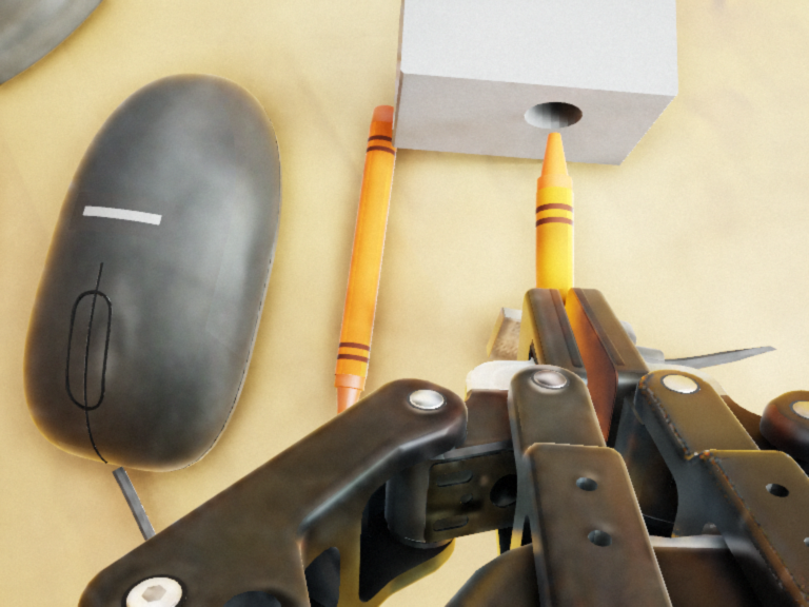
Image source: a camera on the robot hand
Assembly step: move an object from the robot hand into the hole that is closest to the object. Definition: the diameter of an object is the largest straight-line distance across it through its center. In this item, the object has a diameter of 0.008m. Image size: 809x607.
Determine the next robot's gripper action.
It's lined up and straight, so slide it straight in.
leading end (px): (554, 133)
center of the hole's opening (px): (553, 115)
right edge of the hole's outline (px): (582, 114)
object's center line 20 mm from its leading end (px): (554, 219)
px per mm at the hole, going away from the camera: 2.1
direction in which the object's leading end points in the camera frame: [0.04, -0.97, 0.23]
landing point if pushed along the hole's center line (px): (554, 112)
